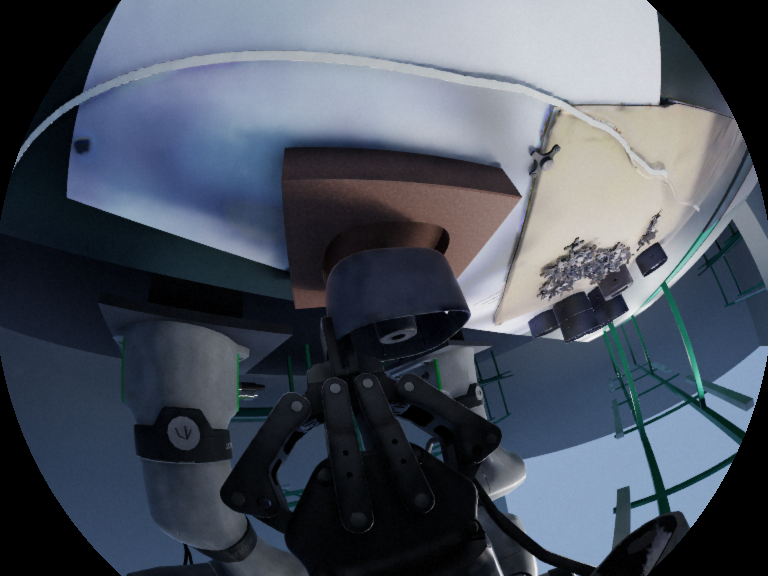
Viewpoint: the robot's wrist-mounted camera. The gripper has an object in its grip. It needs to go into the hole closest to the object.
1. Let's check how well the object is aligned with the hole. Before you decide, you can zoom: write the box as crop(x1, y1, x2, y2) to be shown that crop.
crop(230, 140, 500, 410)
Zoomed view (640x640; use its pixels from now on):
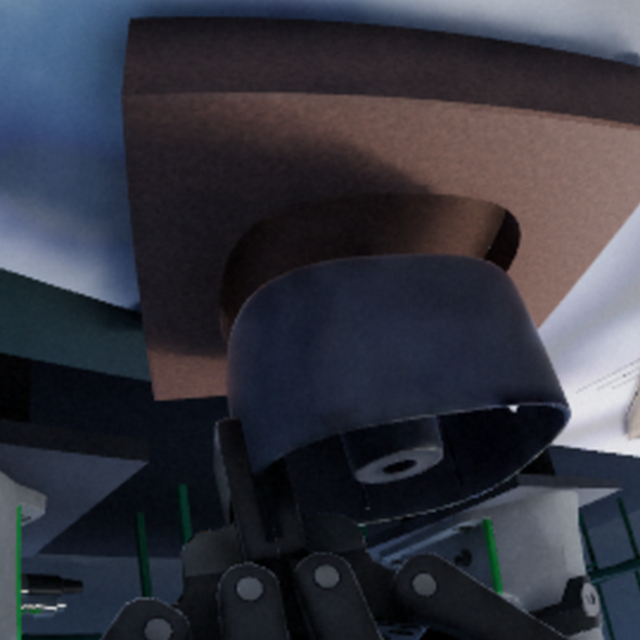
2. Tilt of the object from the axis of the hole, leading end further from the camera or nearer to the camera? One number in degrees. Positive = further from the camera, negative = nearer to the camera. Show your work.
If it were straight, the object would be seen about 62° from end-on
It's seen about 60° from end-on
Its back end leans 62 - 60 = 2° nearer to the camera, so its leading end points further from the camera
Answer: +2
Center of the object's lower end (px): (364, 335)
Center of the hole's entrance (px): (367, 293)
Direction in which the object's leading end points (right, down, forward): [-0.22, -0.85, 0.47]
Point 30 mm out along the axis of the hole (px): (390, 384)
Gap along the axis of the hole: 13.4 mm
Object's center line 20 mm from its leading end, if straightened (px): (379, 399)
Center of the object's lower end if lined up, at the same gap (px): (377, 332)
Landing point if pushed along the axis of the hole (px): (355, 296)
